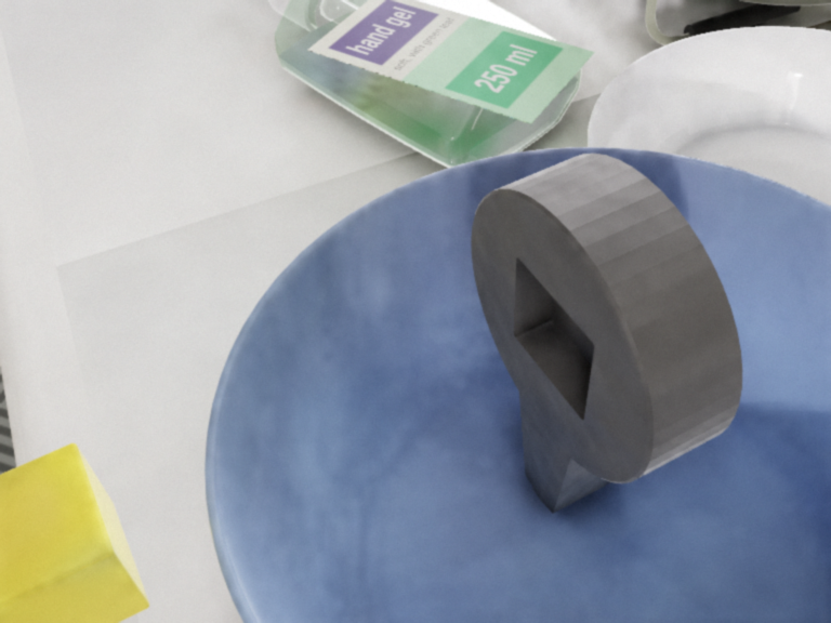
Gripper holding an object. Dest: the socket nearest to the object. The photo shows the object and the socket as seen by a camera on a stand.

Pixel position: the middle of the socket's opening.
(550, 339)
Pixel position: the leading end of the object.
(113, 524)
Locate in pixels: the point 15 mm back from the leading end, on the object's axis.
(35, 561)
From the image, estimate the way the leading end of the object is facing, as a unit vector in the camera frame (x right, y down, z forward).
[0.88, -0.39, 0.26]
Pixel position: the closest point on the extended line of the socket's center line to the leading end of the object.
(121, 542)
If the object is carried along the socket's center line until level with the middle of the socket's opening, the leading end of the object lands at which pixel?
(543, 324)
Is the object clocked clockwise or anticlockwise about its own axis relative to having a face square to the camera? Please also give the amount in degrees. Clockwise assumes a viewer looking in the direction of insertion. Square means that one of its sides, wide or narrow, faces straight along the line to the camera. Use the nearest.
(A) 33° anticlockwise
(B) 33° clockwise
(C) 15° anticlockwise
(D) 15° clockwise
A
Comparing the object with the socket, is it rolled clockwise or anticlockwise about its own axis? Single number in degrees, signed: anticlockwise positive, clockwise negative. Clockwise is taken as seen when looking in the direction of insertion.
-1
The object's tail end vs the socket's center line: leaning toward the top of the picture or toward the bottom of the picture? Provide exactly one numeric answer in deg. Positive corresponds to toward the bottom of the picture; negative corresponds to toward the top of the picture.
0
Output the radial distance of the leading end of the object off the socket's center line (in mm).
4
